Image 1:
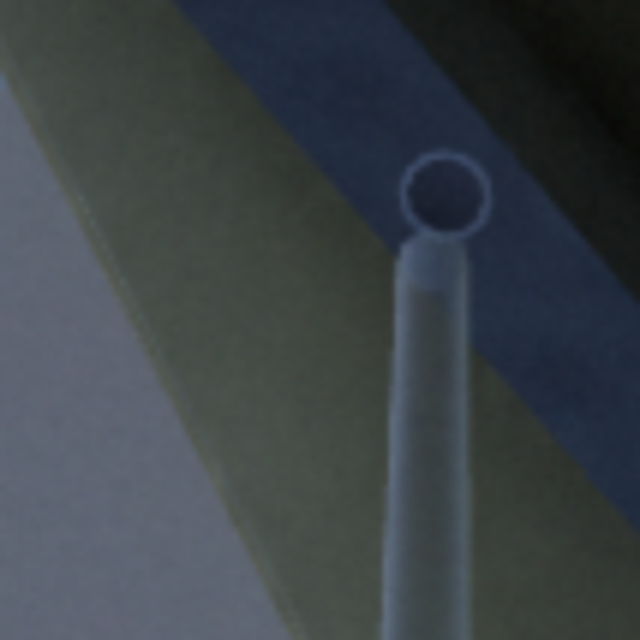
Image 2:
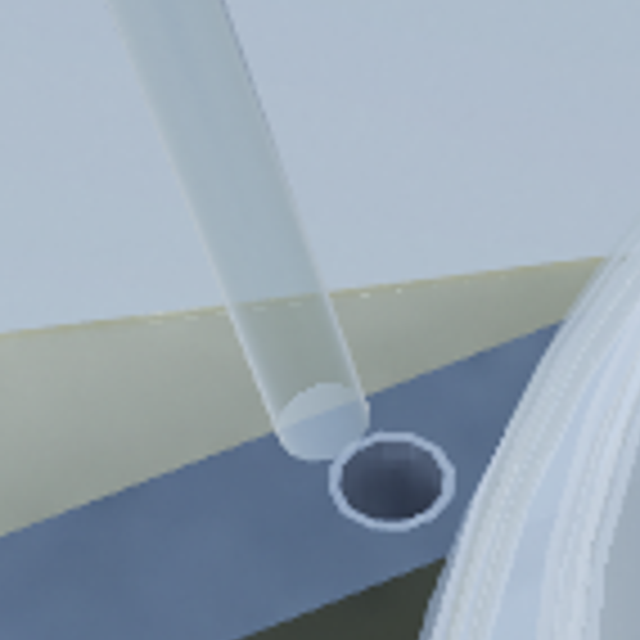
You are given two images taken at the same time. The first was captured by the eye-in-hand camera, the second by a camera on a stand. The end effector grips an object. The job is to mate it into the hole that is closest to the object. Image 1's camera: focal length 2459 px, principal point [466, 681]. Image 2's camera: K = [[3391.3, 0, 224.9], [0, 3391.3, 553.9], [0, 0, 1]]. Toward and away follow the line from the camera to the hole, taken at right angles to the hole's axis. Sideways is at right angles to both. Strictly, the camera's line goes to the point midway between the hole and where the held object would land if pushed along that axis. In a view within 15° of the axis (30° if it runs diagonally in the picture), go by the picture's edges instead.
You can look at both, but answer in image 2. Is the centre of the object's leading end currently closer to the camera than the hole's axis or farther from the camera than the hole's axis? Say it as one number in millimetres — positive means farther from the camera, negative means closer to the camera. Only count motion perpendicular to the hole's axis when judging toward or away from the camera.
1.8
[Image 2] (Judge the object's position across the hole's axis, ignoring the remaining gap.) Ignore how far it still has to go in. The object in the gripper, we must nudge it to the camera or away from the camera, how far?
To the camera, 1.8 mm.
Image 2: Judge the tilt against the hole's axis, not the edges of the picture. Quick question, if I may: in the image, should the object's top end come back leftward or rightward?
It should come back 11° rightward.
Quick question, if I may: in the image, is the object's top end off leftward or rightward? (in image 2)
It is off 11° leftward.
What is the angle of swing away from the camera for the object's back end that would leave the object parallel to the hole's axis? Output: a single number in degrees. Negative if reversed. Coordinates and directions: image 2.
5
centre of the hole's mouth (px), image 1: [445, 196]
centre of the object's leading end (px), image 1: [433, 261]
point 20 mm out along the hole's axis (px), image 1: [411, 273]
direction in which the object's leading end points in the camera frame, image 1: [0.00, -0.62, 0.78]
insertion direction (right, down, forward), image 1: [0.13, -0.48, 0.87]
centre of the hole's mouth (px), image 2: [391, 480]
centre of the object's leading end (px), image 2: [323, 422]
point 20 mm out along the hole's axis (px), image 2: [391, 268]
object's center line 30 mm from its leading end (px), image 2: [210, 121]
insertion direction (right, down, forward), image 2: [0.04, 0.61, 0.79]
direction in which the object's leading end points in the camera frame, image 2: [0.23, 0.53, 0.82]
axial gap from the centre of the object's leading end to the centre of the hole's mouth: 3.8 mm
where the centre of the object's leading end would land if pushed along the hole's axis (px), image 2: [324, 459]
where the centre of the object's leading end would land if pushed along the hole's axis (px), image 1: [439, 246]
